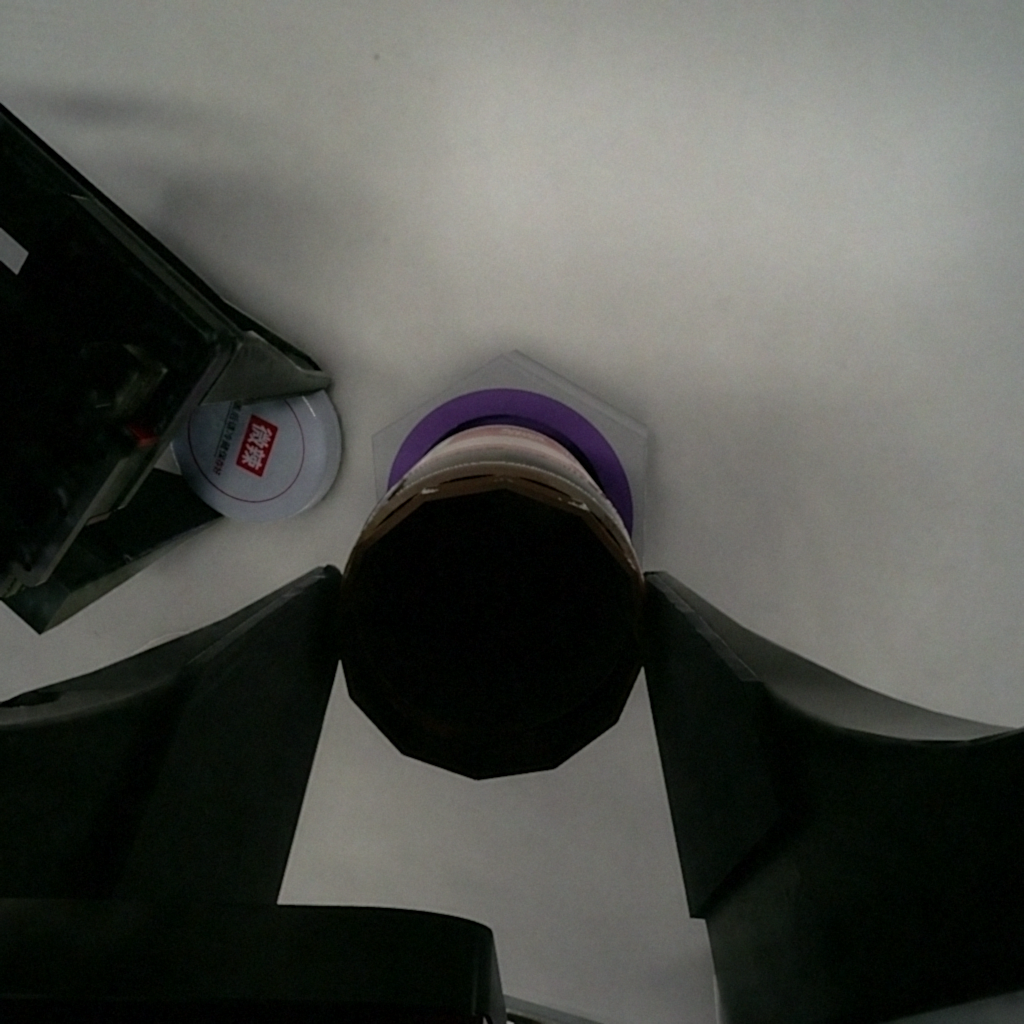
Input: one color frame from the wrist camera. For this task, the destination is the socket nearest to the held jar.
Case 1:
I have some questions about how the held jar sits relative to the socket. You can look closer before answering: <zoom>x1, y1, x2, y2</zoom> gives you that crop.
<zoom>200, 280, 650, 730</zoom>
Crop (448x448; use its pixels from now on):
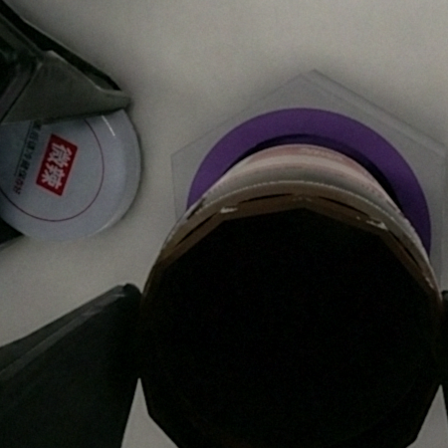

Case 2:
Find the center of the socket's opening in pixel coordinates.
(304, 234)

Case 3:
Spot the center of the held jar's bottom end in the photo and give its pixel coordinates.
(298, 243)

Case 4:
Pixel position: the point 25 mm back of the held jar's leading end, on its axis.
(296, 262)

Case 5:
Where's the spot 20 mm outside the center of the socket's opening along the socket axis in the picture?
(290, 252)

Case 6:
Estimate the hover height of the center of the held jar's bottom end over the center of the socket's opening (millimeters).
12

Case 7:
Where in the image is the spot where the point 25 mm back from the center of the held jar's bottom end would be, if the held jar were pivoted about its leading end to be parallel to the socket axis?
(279, 270)

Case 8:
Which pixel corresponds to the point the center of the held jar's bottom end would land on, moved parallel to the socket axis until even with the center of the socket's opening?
(305, 233)

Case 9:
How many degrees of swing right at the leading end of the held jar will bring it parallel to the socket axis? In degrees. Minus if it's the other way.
11

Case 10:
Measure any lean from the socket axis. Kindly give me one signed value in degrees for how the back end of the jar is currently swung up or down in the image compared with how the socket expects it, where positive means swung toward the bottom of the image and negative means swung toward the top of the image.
-6°

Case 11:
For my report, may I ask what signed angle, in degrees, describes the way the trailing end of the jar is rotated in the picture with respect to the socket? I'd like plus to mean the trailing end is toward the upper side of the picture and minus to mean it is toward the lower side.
+6°
